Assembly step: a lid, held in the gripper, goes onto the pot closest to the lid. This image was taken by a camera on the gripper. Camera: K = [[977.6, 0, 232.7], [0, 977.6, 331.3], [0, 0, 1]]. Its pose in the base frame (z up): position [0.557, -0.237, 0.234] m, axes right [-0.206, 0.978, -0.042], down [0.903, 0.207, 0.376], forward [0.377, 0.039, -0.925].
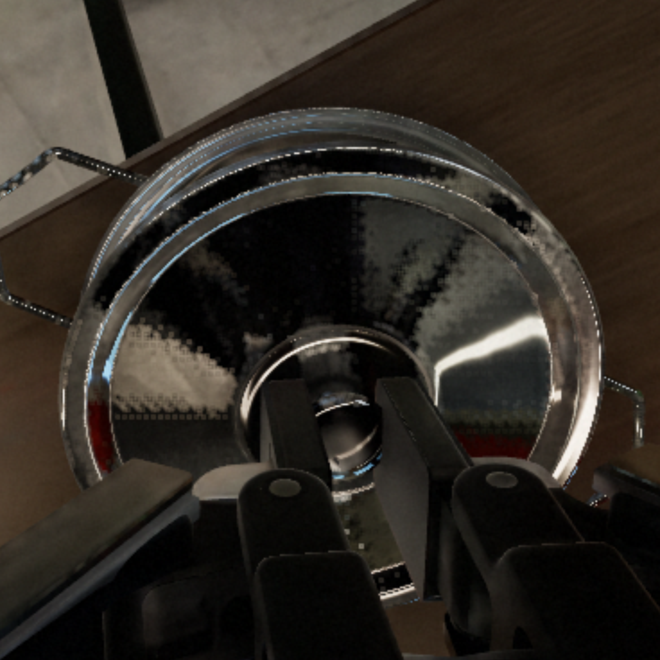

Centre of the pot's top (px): (324, 360)
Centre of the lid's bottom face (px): (332, 404)
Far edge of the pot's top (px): (347, 570)
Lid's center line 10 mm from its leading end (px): (340, 433)
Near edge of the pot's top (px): (295, 107)
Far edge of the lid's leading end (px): (353, 607)
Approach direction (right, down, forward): [0.04, -0.38, 0.93]
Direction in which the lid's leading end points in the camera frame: [-0.05, -0.45, 0.89]
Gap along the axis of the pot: 17 mm
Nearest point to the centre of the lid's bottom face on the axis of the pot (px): (328, 398)
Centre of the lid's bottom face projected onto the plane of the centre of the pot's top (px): (327, 365)
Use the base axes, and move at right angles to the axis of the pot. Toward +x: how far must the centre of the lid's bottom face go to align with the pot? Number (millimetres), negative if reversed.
-1
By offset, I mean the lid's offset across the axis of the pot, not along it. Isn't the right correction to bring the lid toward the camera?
Yes
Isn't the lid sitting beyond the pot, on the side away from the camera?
Yes
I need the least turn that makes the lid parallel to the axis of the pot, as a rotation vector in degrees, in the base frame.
[6, -3, 0]
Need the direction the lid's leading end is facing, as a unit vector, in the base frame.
[-0.06, -0.11, -0.99]
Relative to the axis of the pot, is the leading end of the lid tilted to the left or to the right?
Left
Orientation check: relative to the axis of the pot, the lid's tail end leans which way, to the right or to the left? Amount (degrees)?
Right, 4.8°
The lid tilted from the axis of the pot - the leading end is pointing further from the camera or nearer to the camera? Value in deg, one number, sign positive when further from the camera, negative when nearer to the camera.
-5.3
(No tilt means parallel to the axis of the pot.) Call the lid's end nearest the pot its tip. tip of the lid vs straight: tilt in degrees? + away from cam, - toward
-5.3°
